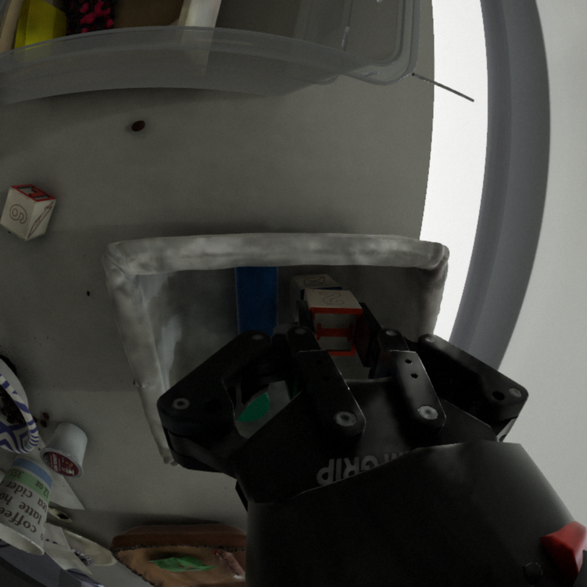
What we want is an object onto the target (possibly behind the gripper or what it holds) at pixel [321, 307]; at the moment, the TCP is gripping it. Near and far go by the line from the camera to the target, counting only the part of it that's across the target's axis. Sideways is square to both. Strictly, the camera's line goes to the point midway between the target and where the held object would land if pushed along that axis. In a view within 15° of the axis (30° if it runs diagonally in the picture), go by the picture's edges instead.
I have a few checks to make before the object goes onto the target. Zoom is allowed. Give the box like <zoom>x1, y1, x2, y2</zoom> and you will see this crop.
<zoom>270, 270, 370, 370</zoom>
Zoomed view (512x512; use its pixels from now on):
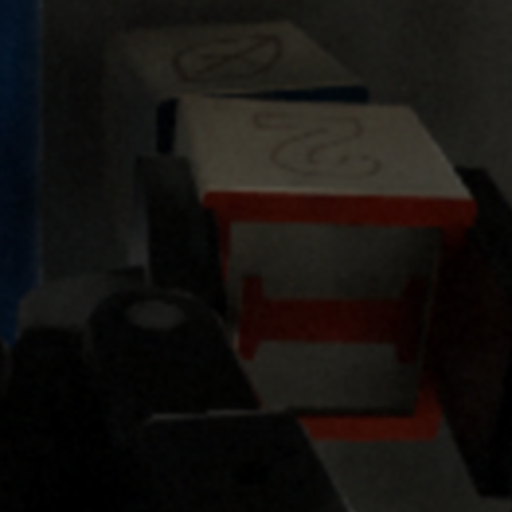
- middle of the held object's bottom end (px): [285, 213]
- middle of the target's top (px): [262, 195]
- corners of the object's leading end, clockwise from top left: [177, 96], [413, 105], [383, 320], [160, 315]
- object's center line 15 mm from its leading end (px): [303, 266]
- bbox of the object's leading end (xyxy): [160, 96, 413, 320]
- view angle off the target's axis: 31°
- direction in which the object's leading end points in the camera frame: [-0.04, -0.35, 0.94]
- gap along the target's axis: 14 mm
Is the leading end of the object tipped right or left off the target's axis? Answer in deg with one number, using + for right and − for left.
9
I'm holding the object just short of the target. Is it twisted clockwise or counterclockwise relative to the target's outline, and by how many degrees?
Clockwise, 3 degrees.
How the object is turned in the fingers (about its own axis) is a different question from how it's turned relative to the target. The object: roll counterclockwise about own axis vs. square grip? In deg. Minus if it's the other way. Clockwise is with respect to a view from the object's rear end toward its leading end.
0
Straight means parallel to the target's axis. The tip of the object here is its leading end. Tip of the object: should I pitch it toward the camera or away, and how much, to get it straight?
Toward, 8°
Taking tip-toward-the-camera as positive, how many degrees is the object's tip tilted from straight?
-8 degrees
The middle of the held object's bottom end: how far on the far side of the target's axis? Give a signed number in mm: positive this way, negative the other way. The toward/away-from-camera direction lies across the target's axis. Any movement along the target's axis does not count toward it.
-4
